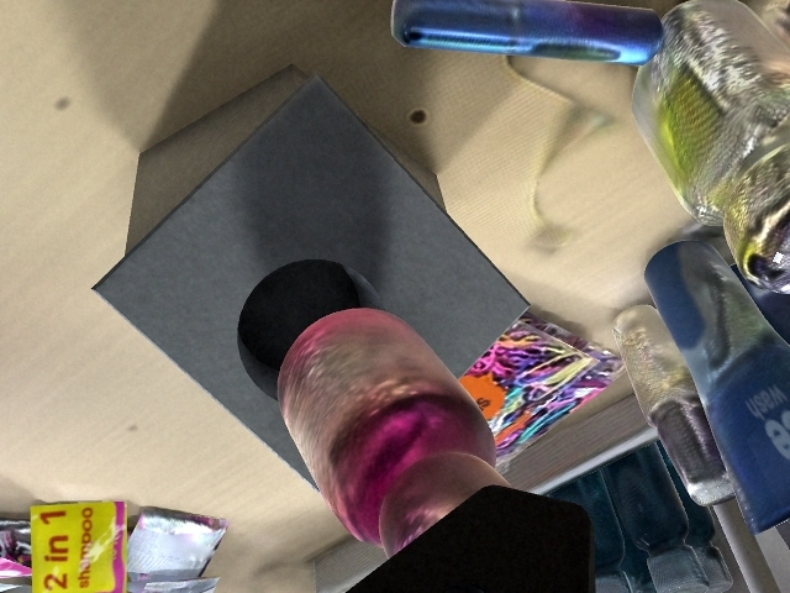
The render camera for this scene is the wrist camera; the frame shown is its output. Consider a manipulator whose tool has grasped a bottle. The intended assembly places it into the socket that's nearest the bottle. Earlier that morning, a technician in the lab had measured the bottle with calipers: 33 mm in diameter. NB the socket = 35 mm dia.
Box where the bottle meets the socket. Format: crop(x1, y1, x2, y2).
crop(150, 170, 520, 540)
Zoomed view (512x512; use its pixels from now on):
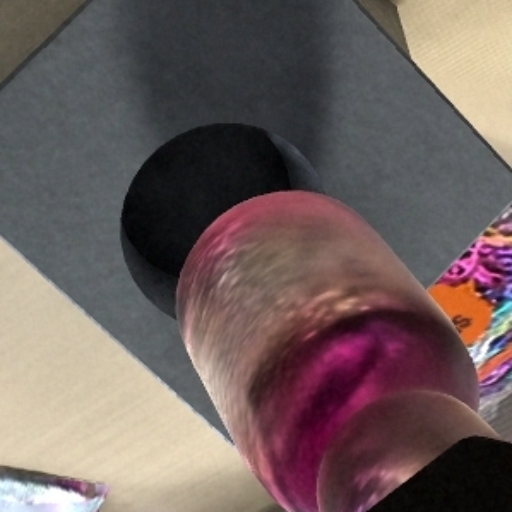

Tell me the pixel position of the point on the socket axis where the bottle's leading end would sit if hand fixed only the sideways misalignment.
(238, 243)

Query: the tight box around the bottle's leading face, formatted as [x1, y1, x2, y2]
[178, 188, 368, 370]

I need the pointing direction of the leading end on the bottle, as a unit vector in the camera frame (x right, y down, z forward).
[-0.33, -0.32, 0.89]

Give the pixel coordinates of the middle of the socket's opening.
(227, 227)

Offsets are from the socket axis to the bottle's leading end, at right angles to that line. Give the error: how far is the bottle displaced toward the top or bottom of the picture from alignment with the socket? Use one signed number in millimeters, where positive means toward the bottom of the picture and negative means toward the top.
+6 mm

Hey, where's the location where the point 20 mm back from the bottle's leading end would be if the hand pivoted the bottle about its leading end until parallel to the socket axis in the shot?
(299, 313)

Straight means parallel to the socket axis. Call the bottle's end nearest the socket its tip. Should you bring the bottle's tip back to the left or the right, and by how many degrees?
The right, 7°

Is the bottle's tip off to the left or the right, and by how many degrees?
The left, 7°

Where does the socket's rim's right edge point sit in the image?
(330, 224)

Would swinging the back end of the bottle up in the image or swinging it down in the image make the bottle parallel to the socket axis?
up

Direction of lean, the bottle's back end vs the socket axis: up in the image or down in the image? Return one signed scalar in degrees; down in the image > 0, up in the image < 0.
12

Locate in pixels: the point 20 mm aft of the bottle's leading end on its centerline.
(316, 341)

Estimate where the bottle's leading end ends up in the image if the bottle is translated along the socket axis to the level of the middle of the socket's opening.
(262, 262)

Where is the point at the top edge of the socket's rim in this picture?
(226, 122)

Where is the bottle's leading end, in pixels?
(276, 281)
